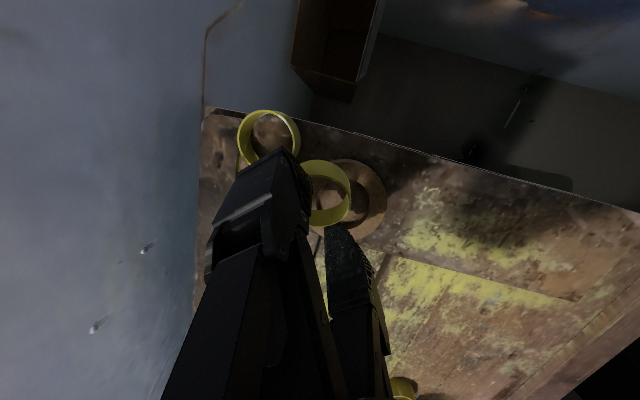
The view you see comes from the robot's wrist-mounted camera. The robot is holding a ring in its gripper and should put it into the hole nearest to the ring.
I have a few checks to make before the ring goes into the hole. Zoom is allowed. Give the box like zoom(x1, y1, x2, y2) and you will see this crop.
zoom(250, 70, 430, 250)
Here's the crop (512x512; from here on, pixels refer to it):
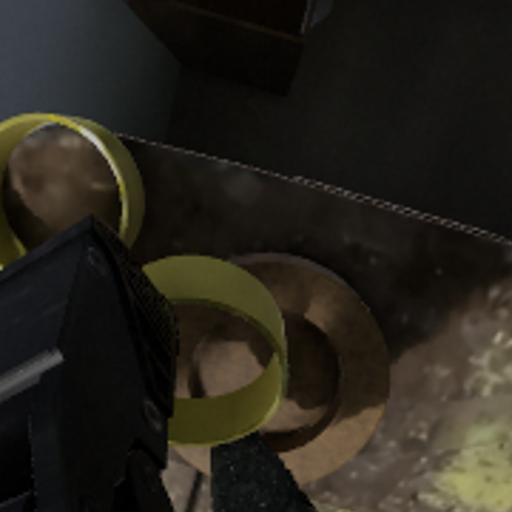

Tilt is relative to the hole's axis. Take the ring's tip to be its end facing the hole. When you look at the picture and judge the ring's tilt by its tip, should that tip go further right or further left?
The tip should go further right.

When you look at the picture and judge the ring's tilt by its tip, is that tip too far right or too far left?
The tip is too far left.

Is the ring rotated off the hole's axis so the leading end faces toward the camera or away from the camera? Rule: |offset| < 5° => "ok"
toward

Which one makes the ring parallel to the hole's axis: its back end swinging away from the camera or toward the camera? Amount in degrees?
19° toward

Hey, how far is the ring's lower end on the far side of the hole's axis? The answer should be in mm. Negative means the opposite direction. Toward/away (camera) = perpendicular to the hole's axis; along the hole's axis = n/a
-21.5

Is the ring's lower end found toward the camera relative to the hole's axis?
yes

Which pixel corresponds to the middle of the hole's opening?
(265, 384)

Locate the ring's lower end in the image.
(194, 335)

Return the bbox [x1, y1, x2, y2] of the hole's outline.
[187, 307, 344, 454]

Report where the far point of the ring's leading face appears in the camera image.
(188, 401)

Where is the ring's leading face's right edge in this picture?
(284, 342)

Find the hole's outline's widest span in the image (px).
156

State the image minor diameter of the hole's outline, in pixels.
146

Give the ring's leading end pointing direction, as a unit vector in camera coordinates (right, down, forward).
[0.05, -0.64, 0.77]

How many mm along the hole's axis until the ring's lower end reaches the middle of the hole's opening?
Can't tell exactly at this size: probably 13 to 34 mm. A closer look would help.

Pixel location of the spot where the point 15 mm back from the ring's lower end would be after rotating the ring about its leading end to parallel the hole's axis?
(188, 352)

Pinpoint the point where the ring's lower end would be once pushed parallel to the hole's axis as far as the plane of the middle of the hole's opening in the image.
(201, 314)

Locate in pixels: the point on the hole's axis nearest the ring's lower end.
(265, 413)
